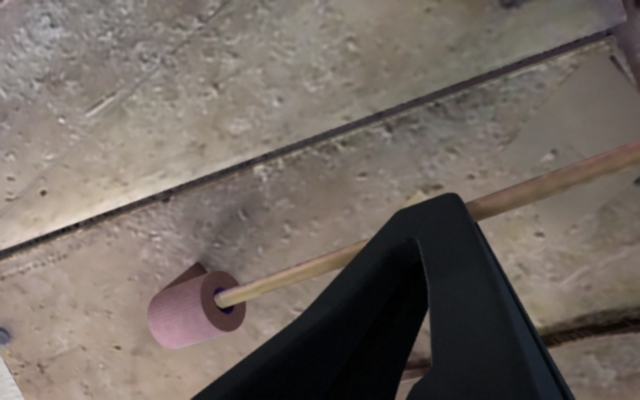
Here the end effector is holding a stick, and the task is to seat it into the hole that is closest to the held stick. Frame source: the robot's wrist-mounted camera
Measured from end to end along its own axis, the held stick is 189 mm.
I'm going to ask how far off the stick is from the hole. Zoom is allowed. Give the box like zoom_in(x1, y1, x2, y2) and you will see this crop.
zoom_in(160, 210, 330, 380)
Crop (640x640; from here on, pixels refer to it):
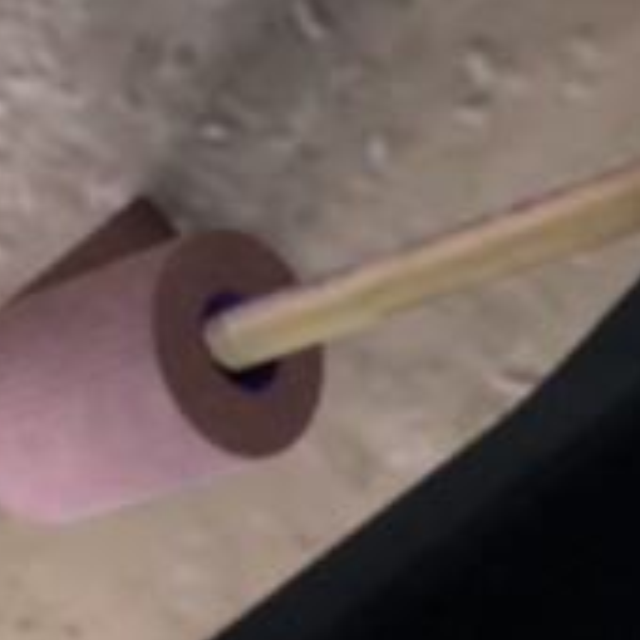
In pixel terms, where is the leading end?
(225, 341)
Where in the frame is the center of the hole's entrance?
(241, 341)
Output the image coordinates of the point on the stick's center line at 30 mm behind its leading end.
(568, 221)
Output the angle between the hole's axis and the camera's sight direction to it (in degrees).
47°
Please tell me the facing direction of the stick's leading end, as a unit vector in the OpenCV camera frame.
[-0.78, 0.33, 0.53]
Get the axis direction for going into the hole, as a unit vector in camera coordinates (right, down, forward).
[-0.78, 0.33, 0.53]
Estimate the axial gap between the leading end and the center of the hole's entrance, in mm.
1 mm
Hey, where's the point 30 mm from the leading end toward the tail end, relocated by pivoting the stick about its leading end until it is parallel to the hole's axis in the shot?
(567, 221)
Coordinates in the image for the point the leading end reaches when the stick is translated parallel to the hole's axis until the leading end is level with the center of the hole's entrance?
(214, 345)
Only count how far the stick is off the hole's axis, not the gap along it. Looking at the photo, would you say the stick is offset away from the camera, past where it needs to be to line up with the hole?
No
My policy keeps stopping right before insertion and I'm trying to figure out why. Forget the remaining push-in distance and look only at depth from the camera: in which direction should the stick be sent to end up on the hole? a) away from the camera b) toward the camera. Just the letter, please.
a
